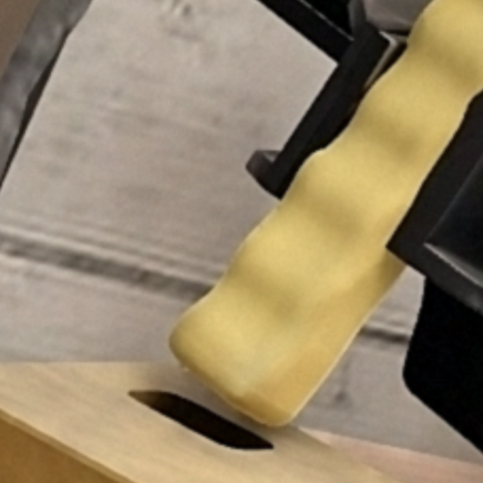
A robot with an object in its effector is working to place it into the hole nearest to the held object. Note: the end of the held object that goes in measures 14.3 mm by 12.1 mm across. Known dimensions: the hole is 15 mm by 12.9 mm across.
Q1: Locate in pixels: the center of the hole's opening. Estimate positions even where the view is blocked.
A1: [201, 420]
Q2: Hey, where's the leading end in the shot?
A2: [219, 392]
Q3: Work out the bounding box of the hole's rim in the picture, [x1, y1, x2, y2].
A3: [126, 390, 274, 450]
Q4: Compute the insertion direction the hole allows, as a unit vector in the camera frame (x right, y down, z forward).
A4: [-0.39, 0.91, 0.13]
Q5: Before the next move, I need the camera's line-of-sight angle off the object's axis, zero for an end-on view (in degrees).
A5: 85
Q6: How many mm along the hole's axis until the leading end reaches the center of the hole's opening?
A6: 3.5 mm
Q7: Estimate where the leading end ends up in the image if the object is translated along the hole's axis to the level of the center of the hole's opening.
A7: [206, 421]
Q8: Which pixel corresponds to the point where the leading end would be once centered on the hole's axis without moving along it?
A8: [213, 391]
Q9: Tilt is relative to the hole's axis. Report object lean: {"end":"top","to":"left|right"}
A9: {"end":"top","to":"right"}
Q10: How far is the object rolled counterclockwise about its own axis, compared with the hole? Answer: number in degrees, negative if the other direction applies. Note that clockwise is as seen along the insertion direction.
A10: -10
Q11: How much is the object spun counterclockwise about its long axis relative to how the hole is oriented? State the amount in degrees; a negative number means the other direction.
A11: -10
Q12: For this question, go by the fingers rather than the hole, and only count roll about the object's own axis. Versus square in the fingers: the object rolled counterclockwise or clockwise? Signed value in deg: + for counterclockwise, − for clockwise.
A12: -6
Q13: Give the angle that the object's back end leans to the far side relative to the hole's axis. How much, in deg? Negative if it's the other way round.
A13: 6
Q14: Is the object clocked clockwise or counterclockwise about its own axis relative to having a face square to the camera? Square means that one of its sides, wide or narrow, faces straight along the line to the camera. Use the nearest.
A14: Clockwise
